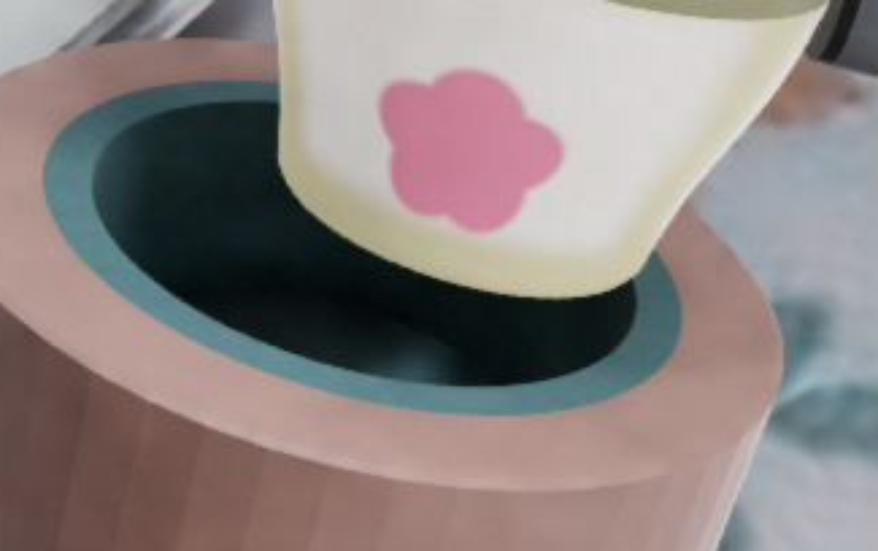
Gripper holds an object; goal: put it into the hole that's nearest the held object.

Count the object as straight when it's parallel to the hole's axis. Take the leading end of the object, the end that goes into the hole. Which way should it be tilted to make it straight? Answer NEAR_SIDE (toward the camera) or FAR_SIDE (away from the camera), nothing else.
FAR_SIDE
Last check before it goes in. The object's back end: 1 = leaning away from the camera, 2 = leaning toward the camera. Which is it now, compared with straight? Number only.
1
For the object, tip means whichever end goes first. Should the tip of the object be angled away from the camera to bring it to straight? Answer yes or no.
yes
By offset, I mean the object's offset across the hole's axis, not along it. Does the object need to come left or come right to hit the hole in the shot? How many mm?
Left, 8.7 mm
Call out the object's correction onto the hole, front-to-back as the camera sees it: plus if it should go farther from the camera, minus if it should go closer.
-6.0 mm
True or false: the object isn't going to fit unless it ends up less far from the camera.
True
